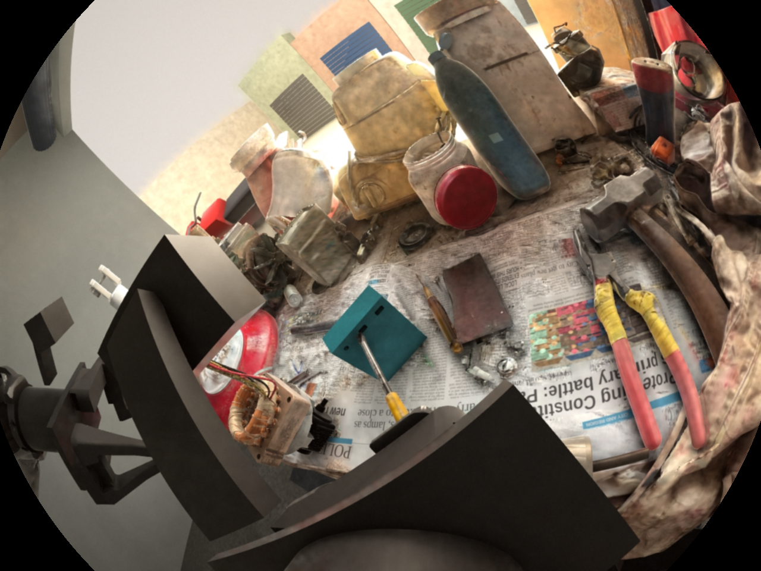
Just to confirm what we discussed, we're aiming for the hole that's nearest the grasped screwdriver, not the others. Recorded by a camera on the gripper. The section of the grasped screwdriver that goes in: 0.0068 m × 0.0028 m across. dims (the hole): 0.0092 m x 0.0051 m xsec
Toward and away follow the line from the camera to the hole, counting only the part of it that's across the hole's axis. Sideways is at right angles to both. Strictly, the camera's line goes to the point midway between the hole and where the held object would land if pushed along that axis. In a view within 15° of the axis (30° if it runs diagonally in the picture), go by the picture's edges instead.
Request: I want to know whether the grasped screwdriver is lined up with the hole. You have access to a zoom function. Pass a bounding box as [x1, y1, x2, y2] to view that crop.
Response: [330, 280, 430, 380]
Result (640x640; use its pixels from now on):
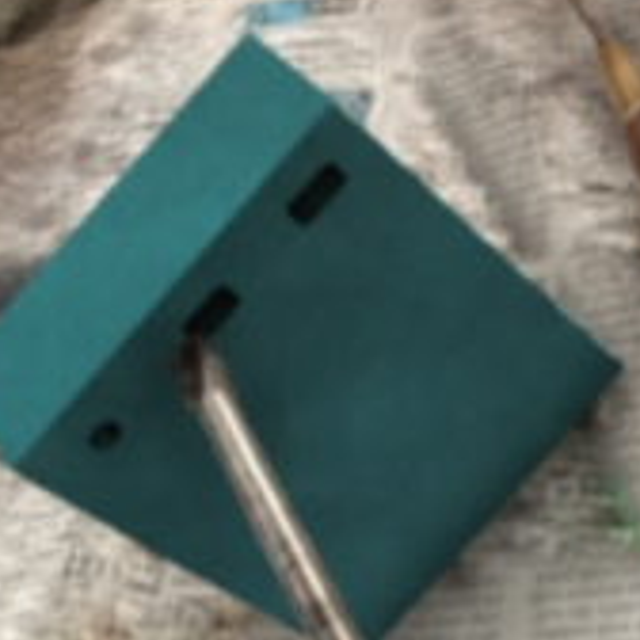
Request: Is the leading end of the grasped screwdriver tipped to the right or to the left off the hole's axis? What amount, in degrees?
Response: 7 degrees right
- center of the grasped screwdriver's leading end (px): [184, 343]
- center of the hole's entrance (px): [210, 316]
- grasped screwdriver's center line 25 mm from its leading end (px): [249, 459]
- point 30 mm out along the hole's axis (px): [318, 436]
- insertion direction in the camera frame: [-0.48, -0.36, 0.80]
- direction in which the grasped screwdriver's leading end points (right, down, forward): [-0.37, -0.43, 0.82]
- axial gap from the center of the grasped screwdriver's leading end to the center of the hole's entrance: 1.9 mm
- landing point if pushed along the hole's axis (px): [178, 336]
